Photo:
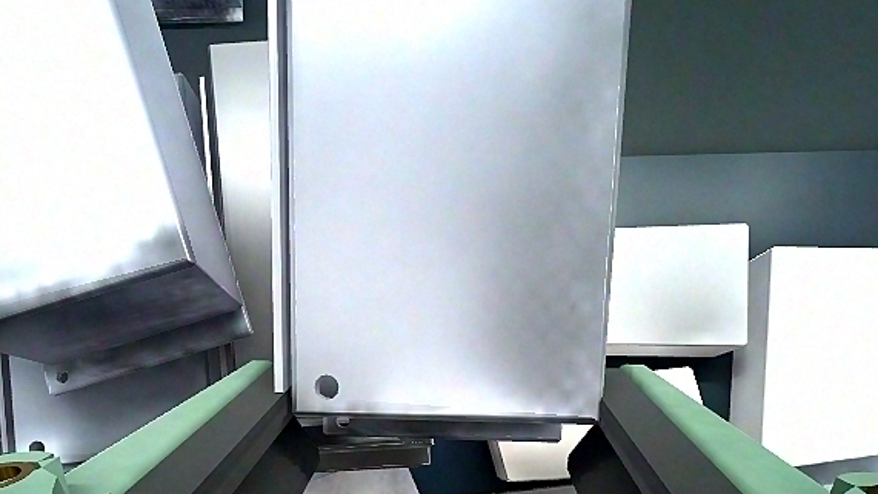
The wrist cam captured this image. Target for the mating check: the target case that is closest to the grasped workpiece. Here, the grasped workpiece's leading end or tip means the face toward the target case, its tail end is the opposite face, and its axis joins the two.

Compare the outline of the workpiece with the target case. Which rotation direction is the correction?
Counterclockwise
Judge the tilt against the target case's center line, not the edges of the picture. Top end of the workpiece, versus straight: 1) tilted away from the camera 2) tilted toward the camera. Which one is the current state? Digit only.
2
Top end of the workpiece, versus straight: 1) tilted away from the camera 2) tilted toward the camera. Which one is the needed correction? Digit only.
1
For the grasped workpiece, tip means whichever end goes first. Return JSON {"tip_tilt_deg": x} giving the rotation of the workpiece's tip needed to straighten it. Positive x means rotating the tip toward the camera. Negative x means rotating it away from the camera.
{"tip_tilt_deg": 8}
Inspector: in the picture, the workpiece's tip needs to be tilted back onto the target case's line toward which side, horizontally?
Left
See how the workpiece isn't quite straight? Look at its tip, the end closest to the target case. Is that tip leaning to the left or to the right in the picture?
Right
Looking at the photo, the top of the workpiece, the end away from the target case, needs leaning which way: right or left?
right
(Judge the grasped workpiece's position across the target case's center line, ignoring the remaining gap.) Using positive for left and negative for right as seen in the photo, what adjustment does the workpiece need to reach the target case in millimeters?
+30.9 mm
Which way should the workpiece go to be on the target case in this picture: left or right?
left
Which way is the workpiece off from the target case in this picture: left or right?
right
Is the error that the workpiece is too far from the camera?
No
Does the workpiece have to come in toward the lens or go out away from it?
out
